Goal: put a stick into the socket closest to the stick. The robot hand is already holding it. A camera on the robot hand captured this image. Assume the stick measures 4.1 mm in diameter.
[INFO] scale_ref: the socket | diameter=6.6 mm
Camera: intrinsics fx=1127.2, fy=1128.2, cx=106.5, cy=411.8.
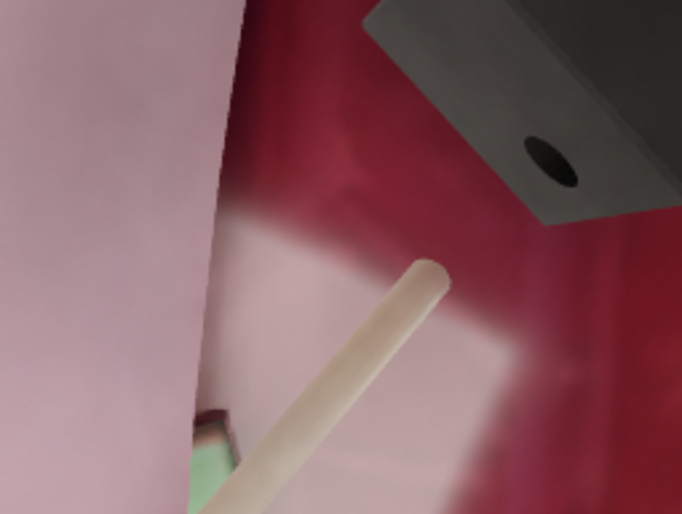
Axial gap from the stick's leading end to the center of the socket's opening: 15.1 mm
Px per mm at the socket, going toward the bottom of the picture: 10.5
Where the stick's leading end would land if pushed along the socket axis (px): (550, 163)
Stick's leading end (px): (433, 273)
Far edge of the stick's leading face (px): (424, 282)

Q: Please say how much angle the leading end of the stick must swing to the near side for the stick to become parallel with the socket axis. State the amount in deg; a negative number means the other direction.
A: 25

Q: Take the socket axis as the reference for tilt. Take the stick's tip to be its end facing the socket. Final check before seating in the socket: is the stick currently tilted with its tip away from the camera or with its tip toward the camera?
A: It is tilted with its tip 25° away from the camera.

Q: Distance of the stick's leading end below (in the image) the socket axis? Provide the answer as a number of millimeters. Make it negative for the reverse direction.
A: 0.1

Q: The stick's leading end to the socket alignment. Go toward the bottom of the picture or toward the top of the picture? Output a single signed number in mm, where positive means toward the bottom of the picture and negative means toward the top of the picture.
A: -0.1
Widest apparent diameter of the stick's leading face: 43 px
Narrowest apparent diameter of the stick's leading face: 26 px
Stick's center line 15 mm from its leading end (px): (345, 376)
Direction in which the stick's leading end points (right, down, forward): [0.64, -0.68, 0.36]
